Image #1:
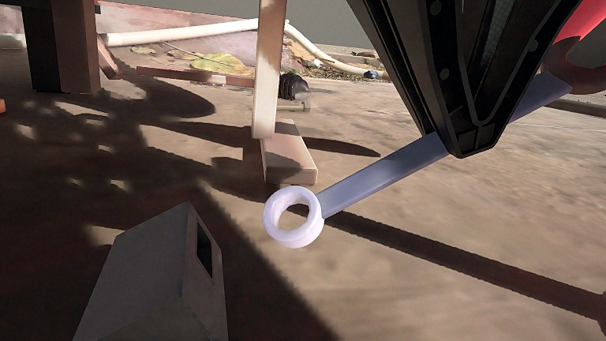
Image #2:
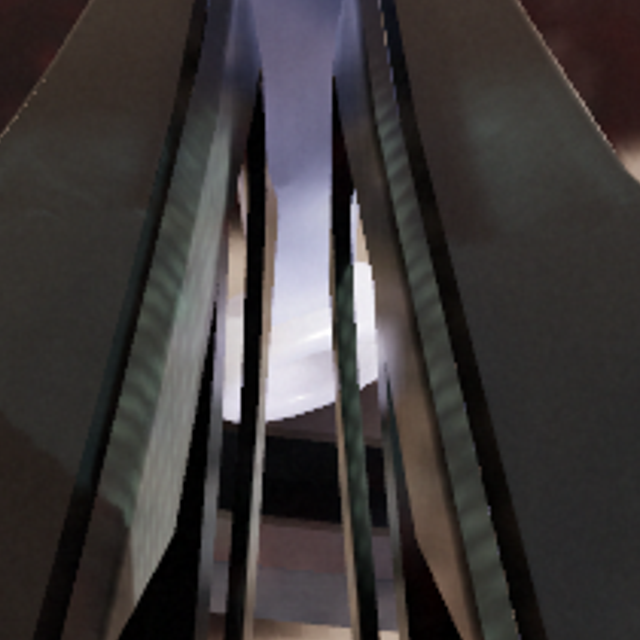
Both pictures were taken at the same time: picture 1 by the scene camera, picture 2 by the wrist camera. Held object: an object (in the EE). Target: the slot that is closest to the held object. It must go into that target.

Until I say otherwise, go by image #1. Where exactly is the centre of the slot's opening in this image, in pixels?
x=204, y=248
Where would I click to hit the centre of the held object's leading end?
x=266, y=231
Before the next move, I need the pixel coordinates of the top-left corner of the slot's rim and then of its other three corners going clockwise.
x=197, y=221, x=211, y=241, x=212, y=279, x=196, y=256
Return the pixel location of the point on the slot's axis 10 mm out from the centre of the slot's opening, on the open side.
x=236, y=232
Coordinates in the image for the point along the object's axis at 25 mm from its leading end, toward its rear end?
x=341, y=191
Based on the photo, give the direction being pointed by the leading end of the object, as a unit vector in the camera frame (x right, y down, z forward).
[-0.88, 0.46, -0.07]
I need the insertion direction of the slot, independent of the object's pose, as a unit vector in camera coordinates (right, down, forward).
[-0.89, 0.45, -0.07]
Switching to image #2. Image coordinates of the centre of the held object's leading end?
x=303, y=377
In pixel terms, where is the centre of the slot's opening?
x=304, y=479
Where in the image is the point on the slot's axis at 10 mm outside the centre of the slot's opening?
x=303, y=448
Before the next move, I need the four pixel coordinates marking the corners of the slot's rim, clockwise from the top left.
x=210, y=428, x=410, y=449, x=401, y=529, x=195, y=506
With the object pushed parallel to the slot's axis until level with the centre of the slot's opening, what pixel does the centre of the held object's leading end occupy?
x=304, y=437
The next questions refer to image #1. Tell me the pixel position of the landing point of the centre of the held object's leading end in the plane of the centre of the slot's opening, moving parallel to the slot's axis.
x=212, y=258
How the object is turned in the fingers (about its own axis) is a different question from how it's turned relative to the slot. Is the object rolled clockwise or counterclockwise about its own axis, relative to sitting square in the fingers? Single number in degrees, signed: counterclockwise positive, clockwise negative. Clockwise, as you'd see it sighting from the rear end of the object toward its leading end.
21
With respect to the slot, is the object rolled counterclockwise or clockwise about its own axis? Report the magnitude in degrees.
29 degrees counterclockwise
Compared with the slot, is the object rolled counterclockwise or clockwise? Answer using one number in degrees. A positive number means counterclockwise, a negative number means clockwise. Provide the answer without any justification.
29
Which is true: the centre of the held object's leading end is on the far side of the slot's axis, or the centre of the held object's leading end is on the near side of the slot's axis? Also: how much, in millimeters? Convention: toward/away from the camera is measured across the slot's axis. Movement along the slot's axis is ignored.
2.7 mm to the far side
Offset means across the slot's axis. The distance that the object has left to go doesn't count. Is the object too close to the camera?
No.
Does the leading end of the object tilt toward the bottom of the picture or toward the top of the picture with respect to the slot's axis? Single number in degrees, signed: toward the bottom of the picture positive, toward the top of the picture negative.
1
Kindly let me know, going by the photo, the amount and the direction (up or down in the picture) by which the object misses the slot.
Down, 3.6 mm
